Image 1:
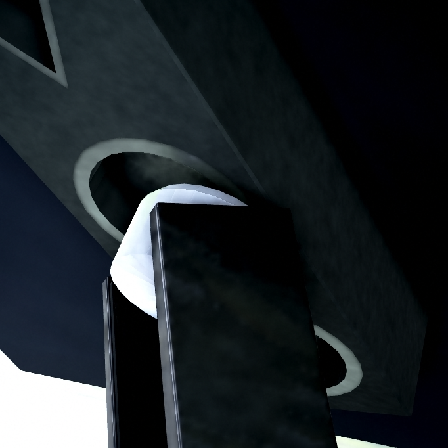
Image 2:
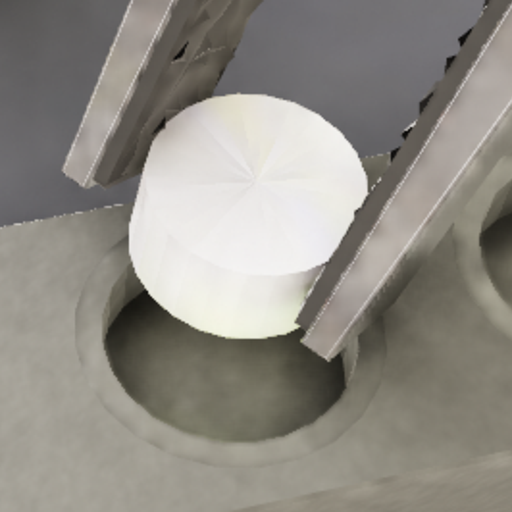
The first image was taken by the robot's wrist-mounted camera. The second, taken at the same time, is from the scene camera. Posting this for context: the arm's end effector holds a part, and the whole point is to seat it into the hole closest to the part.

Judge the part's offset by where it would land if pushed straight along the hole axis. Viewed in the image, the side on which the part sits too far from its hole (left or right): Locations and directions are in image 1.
Right

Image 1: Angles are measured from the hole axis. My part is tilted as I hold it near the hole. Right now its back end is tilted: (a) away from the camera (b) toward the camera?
a

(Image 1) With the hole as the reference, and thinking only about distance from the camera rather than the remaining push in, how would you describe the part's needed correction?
Further from the camera

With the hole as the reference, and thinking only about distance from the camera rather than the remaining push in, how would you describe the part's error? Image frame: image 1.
Closer to the camera than the target
